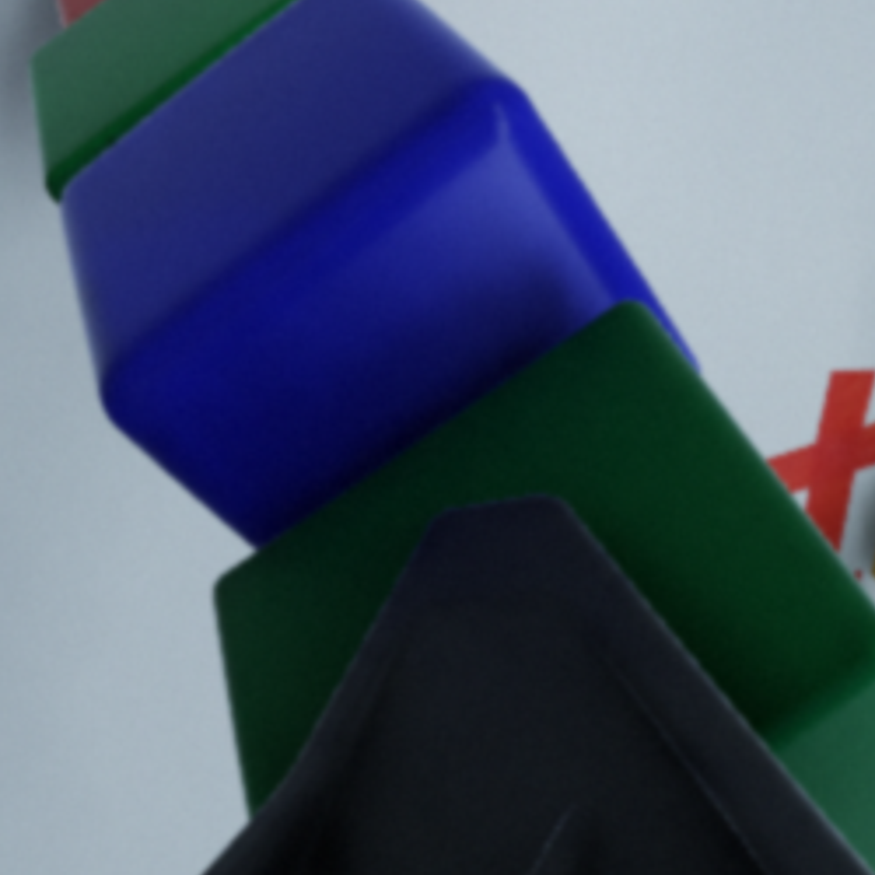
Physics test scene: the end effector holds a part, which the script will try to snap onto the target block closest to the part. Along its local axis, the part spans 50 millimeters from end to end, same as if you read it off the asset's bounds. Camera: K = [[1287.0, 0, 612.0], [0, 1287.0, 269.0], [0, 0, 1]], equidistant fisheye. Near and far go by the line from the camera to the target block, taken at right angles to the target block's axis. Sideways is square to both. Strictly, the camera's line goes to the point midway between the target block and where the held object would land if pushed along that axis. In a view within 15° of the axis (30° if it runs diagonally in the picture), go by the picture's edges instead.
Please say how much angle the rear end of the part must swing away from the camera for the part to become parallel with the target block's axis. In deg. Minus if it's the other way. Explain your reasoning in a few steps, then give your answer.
Leading end at (542, 585)
10 mm back along its center line: (571, 647)
If it were straight, that would be at (584, 648)
The difference has a component of 6.7 px towards the camera
At about 6.23 px/mm, that's 6.7 / 6.23 = 1.1 mm
Its rear end leans asin(1.1 / 10) = 6° that way, so its leading end points away from the camera
Answer: 6
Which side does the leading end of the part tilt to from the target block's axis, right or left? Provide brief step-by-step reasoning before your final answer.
Leading end at (542, 585)
10 mm back along its center line: (571, 647)
If it were straight, that would be at (584, 648)
The difference has a component of 10.9 px left
At about 10.14 px/mm, that's 10.9 / 10.14 = 1.1 mm
Its rear end leans asin(1.1 / 10) = 6° that way, so its leading end points right
Answer: right
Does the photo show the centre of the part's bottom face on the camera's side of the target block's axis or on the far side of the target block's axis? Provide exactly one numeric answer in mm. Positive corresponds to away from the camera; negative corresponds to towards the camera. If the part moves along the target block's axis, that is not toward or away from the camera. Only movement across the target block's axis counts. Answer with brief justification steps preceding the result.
Leading end at (542, 585), target block at (441, 410)
Gap along the axis ≈ 8.6 mm
Pushed straight on, it lands at (509, 535)
Its miss has a component of 142.2 px away from the camera
Scale that way ≈ 7.07 px/mm
Offset = 142.2 / 7.07 = 20.1 mm
Answer: 20.1
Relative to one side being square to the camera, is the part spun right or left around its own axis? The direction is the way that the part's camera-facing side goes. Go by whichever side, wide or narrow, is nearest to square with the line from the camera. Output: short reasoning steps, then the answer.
Across its leading end, its midline runs from (353, 708) to (739, 450)
Square to the camera, that would run from (325, 677) to (756, 486)
So it's rolled about 13° left
Answer: left
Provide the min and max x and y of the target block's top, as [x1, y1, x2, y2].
[110, 97, 711, 654]
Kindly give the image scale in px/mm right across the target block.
10.1
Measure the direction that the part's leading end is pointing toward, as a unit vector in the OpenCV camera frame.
[-0.32, -0.43, 0.84]
